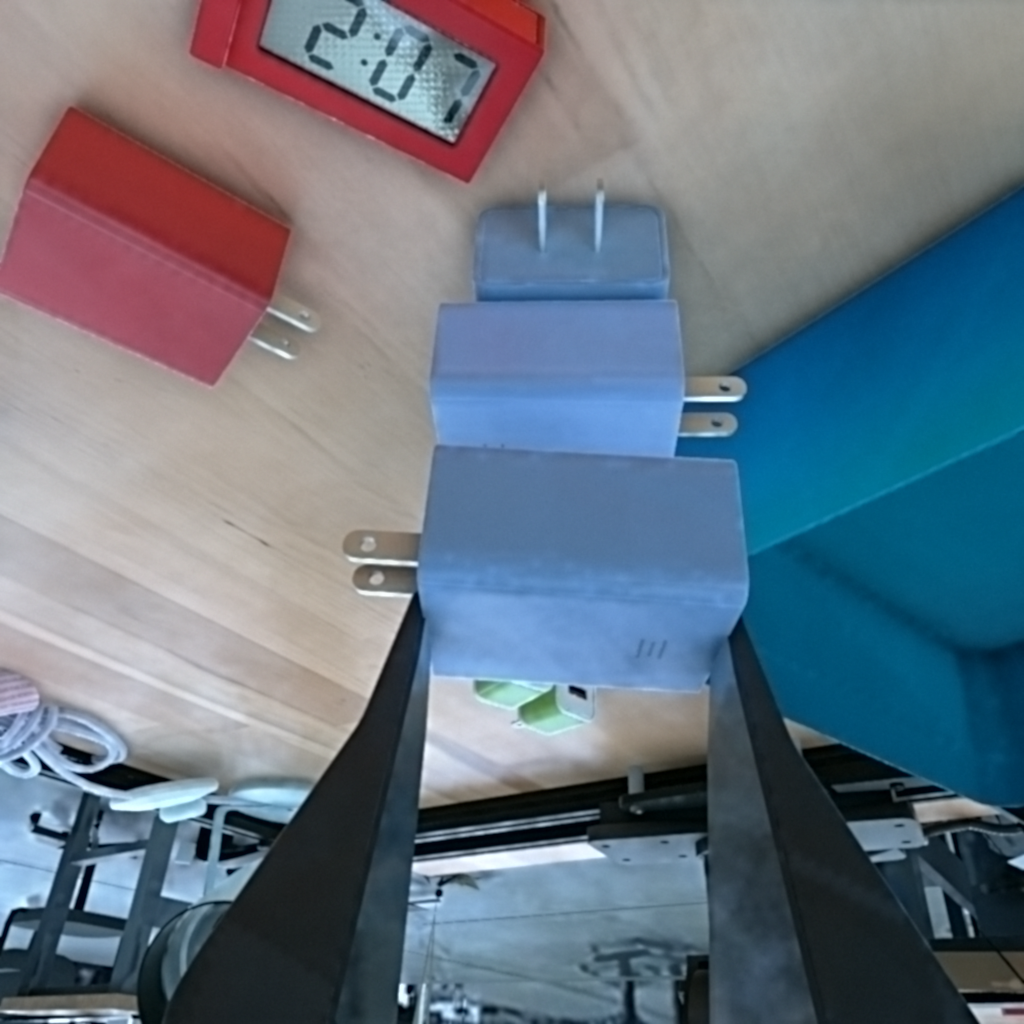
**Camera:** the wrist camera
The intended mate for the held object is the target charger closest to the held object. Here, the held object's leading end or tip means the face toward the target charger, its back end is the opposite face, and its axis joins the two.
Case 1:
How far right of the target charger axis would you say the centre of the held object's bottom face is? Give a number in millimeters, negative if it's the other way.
4.2

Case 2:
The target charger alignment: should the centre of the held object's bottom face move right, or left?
left

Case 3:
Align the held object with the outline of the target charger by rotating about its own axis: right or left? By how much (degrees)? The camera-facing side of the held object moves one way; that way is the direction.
left, 3.6°

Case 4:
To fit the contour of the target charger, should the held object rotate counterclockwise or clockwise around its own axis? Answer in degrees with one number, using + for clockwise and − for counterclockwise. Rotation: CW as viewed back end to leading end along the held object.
-3.6

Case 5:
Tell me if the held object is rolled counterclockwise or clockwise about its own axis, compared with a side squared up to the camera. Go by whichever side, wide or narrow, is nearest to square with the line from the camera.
clockwise

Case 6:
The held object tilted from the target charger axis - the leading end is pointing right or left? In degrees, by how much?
right, 1.1°

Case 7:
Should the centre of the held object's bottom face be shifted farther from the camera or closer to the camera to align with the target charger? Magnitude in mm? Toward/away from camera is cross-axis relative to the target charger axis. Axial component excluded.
farther, 13.8 mm

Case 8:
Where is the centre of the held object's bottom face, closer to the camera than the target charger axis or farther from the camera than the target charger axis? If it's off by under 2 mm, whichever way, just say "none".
closer

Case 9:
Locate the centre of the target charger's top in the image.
(556, 455)

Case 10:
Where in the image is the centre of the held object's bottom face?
(575, 512)

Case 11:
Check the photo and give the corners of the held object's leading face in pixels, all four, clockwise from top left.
(435, 437), (735, 454), (690, 572), (447, 558)

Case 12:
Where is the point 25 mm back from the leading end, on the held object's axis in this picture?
(573, 625)

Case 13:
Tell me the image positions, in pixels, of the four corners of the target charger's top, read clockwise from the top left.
(427, 393), (686, 392), (666, 508), (449, 506)

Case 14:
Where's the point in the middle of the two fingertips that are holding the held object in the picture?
(579, 619)

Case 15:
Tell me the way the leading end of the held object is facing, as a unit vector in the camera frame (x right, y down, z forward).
[0.06, -0.83, 0.55]

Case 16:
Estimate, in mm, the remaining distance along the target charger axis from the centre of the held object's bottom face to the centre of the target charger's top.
25.1 mm

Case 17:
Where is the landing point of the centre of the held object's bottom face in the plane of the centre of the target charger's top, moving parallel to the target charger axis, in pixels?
(575, 415)

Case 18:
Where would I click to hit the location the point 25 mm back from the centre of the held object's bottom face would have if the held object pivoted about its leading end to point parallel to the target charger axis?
(575, 624)

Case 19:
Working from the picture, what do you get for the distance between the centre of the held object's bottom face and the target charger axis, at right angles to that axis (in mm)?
14.4 mm
